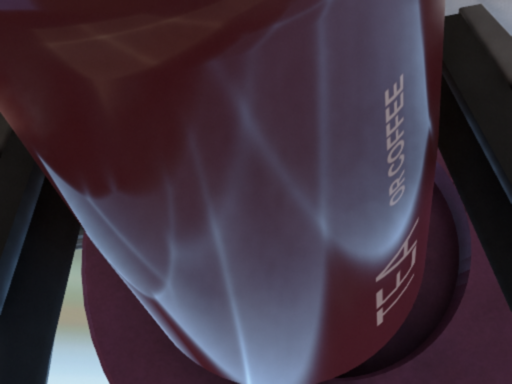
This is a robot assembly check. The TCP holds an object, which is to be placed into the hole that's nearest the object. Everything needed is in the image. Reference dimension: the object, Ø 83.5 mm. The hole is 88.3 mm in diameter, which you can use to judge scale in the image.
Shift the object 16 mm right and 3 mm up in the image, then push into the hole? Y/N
No. Swing the object's back end 4° right and 12° down in the image, pivoting on its leading end. Then make that move, and slide it straight in.
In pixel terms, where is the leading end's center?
(278, 238)
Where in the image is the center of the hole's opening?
(330, 237)
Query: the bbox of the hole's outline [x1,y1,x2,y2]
[198, 114, 471, 380]
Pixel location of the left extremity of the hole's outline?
(197, 239)
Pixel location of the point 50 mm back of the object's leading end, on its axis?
(250, 145)
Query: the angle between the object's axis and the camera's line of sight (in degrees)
24°
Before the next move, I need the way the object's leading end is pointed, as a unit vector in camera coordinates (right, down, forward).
[0.15, 0.47, 0.87]
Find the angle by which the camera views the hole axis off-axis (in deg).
12°
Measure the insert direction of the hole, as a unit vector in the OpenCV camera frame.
[0.09, 0.28, 0.95]
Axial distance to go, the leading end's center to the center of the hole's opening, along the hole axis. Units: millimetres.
Unclear when looking along the axis: probably 9 to 27 mm. A look from the side would help.
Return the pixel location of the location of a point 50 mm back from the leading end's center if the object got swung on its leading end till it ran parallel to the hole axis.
(266, 190)
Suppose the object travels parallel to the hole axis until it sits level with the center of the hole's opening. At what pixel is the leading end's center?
(280, 248)
